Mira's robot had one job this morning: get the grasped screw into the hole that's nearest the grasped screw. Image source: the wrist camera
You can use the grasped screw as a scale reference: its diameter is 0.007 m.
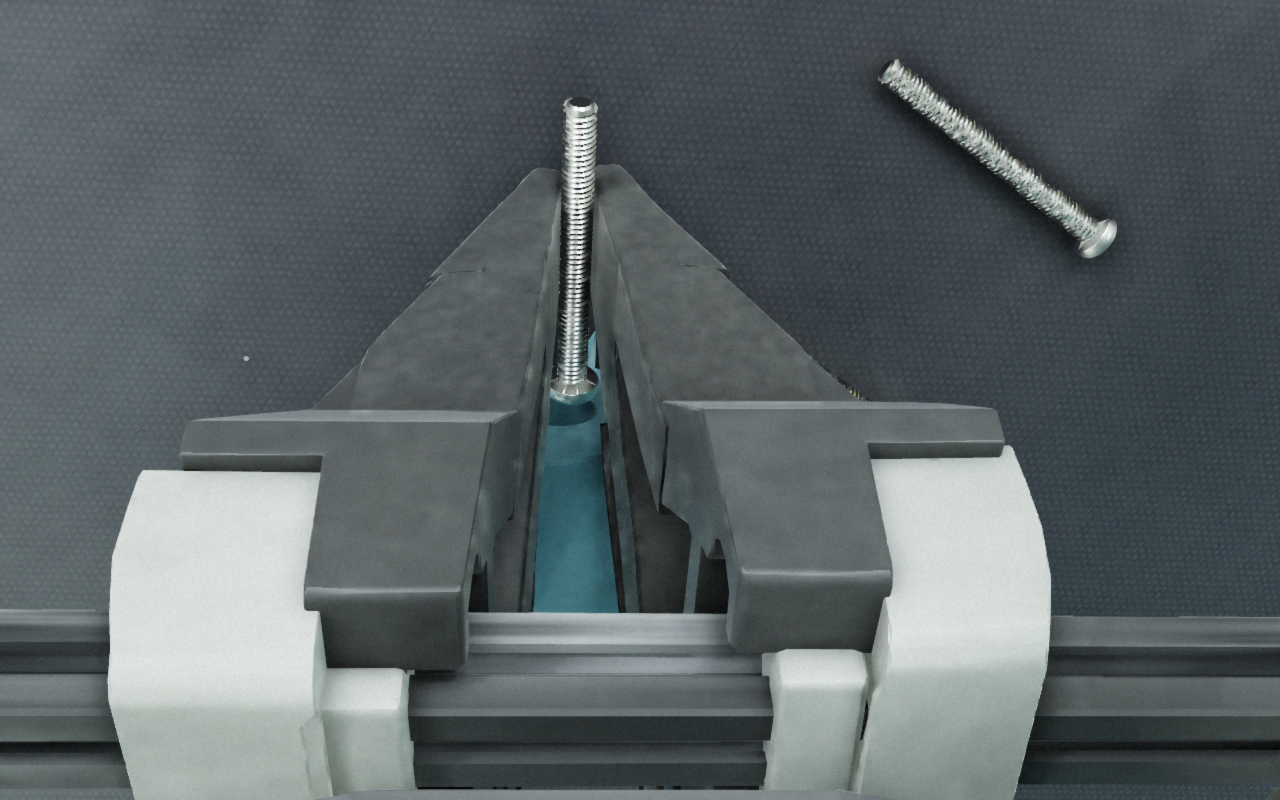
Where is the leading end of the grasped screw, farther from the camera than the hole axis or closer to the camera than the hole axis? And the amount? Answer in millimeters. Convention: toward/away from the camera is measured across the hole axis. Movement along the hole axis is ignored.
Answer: 0 mm
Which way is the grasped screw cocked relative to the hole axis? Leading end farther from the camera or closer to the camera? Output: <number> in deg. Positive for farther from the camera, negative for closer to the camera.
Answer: 14
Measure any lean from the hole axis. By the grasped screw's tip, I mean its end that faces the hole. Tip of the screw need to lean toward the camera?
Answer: Yes
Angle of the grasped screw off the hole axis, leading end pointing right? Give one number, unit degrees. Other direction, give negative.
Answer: 0
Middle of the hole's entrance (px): (559, 409)
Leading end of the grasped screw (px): (571, 394)
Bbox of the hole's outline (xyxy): [520, 393, 597, 425]
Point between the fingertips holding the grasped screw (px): (575, 236)
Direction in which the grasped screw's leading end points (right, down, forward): [-0.05, 0.78, 0.63]
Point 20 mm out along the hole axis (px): (563, 266)
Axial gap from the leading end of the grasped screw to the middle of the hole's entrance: 2 mm
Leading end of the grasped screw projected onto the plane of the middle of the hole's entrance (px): (570, 410)
